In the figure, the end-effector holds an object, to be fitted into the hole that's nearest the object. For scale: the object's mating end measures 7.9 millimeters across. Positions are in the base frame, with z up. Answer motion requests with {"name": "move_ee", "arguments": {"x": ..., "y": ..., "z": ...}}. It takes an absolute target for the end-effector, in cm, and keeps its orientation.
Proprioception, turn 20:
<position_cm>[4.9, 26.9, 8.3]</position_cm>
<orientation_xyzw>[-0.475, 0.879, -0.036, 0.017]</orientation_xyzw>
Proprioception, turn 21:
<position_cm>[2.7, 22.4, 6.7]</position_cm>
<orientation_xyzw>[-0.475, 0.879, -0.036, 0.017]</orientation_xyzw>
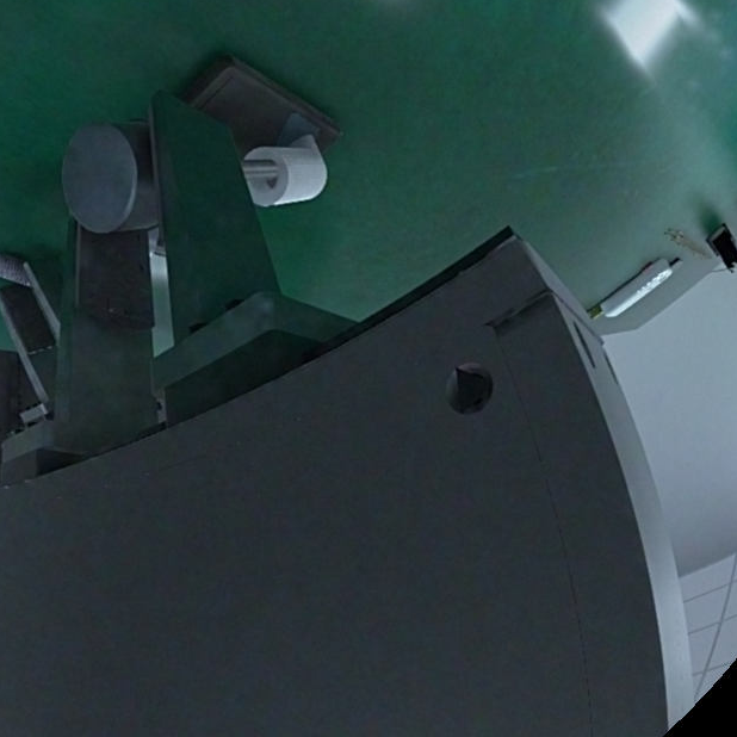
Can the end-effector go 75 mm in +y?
{"name": "move_ee", "arguments": {"x": 2.7, "y": 29.9, "z": 6.7}}
